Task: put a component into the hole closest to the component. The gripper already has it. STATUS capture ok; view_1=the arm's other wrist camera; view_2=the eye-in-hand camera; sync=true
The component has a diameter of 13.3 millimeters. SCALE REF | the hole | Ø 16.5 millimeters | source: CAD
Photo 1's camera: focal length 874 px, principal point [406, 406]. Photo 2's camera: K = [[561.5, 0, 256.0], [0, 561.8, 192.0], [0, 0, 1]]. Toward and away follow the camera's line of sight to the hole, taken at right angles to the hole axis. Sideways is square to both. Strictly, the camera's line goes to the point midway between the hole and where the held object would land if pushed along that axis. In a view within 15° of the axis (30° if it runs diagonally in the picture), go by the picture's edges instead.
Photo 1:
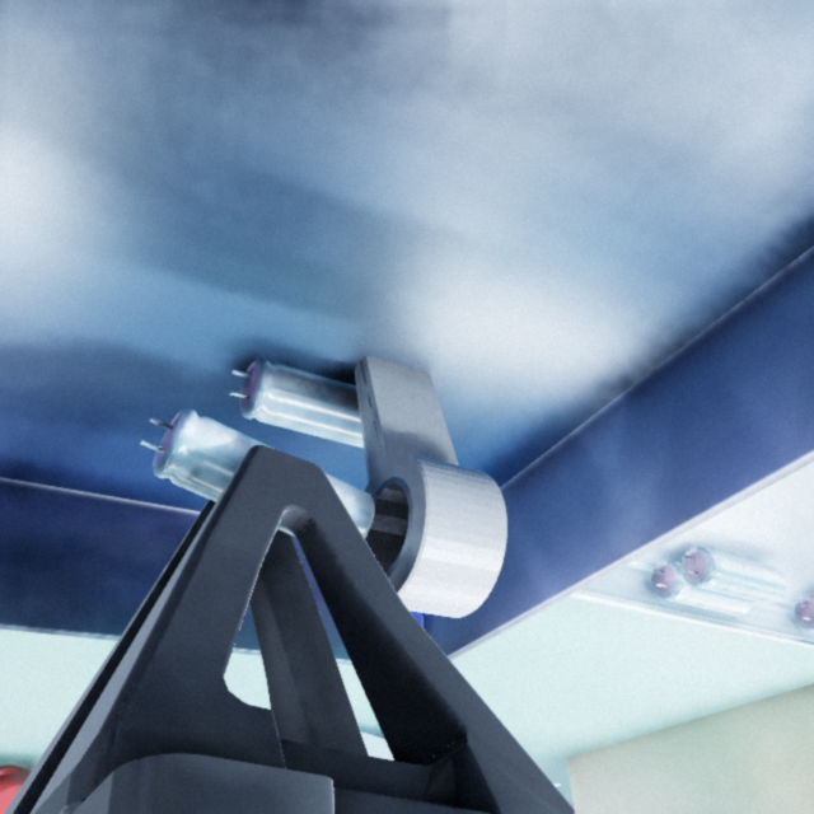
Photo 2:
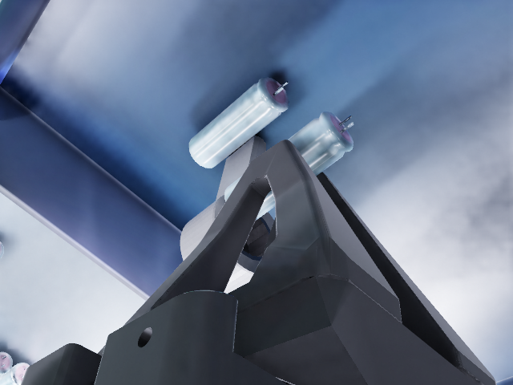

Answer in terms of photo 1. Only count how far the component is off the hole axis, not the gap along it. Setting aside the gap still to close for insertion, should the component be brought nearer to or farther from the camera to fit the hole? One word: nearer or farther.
nearer
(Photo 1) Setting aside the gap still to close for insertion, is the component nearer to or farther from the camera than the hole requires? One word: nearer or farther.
farther
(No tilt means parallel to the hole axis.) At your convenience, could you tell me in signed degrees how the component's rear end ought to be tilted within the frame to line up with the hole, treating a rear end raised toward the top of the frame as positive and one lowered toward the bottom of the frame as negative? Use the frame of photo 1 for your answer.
-12°
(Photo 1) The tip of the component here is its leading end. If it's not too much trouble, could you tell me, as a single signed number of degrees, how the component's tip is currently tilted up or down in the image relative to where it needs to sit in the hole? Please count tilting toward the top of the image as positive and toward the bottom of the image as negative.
-12°
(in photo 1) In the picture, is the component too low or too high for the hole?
It's too low in the picture.
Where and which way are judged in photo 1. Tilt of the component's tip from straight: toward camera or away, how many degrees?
Toward, 3°
